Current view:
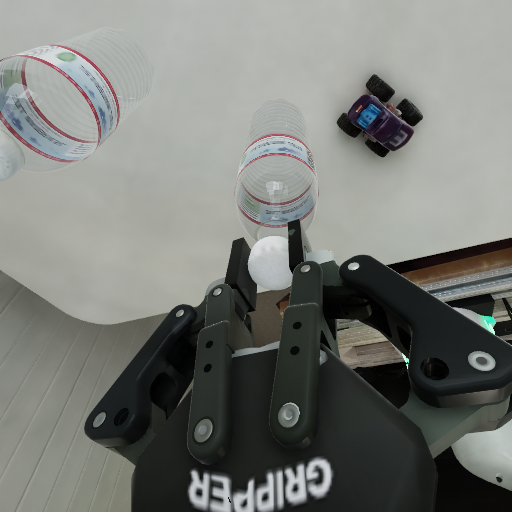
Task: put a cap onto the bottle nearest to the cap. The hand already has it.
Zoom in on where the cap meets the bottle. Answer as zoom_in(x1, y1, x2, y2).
zoom_in(220, 180, 320, 280)
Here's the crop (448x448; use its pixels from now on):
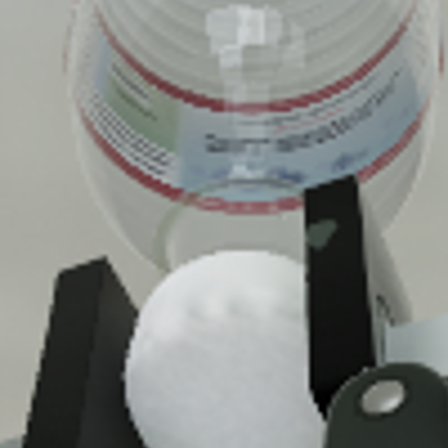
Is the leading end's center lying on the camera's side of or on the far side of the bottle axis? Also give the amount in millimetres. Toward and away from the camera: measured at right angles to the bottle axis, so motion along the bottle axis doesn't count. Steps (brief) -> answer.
Leading end at [248, 354], bottle at [249, 301]
Gap along the axis ≈ 19.3 mm
Pushed straight on, it lands at [247, 251]
Its miss has a component of 50.0 px towards the camera
Scale that way ≈ 5.43 px/mm
Offset = 50.0 / 5.43 = 9.2 mm
So: camera's side, 9.2 mm
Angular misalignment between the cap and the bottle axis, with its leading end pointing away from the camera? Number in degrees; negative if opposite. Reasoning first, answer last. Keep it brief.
Leading end at [248, 354]
10 mm back along its center line: [241, 394]
If it were straight, that would be at [248, 415]
The difference has a component of 17.3 px towards the camera
At about 5.72 px/mm, that's 17.3 / 5.72 = 3.0 mm
Its tail end leans asin(3.0 / 10) = 17° that way, so its leading end points away from the camera
So: 17
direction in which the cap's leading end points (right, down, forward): [0.14, -0.46, 0.88]
